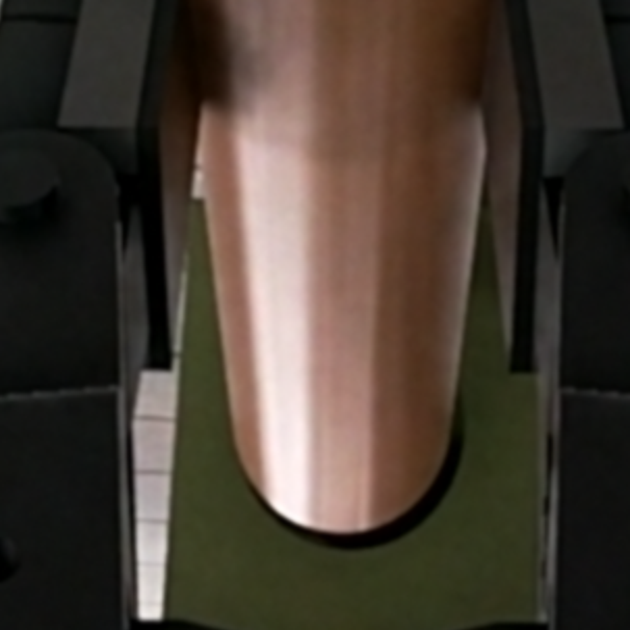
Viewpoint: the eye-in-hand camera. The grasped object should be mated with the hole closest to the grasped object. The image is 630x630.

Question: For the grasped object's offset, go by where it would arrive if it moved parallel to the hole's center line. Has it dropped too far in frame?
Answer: Yes
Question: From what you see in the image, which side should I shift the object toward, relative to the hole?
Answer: The left
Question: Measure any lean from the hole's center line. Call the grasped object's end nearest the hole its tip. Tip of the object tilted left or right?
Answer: Left
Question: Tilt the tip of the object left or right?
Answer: Right
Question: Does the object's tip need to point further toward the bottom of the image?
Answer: No
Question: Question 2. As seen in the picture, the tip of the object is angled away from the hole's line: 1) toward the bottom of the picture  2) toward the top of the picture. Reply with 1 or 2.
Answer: 1
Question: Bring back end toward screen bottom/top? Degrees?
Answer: Toward screen bottom, 13°
